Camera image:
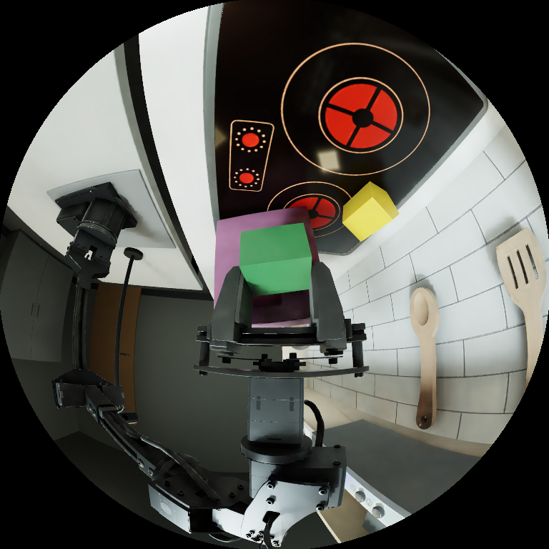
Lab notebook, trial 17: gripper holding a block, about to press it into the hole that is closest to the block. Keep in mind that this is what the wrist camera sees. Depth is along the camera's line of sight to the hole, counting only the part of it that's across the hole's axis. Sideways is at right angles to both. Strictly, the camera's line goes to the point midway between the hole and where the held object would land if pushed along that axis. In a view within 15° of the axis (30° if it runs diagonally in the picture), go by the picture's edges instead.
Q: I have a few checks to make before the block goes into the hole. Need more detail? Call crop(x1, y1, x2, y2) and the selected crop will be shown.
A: crop(220, 180, 390, 350)
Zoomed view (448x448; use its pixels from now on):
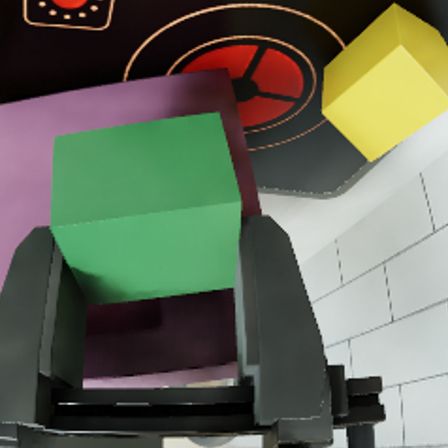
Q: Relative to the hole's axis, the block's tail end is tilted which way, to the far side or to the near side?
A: Far side
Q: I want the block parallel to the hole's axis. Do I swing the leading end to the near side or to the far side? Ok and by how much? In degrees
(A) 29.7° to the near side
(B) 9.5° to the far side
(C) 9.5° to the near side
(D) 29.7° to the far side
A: B
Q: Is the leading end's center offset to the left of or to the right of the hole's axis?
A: Right
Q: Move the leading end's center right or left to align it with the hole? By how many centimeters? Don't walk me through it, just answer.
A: Left, 2.2 cm
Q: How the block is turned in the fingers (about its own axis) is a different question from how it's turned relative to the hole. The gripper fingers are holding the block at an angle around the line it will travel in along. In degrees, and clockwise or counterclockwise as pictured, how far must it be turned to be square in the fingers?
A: 5.9 degrees, clockwise
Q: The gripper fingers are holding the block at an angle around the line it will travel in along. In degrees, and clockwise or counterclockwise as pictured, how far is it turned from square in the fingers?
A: 5.9 degrees, counterclockwise
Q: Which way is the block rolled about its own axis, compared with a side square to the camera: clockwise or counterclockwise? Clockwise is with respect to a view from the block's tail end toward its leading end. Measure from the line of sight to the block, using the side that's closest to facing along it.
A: Clockwise
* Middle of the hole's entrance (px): (87, 286)
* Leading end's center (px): (157, 254)
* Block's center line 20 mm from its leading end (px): (149, 210)
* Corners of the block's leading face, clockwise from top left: (87, 224), (220, 206), (236, 287), (89, 306)
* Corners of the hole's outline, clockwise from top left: (20, 249), (152, 231), (162, 327), (21, 342)
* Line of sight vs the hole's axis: 21.4°
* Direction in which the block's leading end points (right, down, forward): [0.13, 0.52, 0.84]
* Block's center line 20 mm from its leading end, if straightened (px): (149, 224)
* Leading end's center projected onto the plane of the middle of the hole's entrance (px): (162, 272)
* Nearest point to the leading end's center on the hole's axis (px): (74, 270)
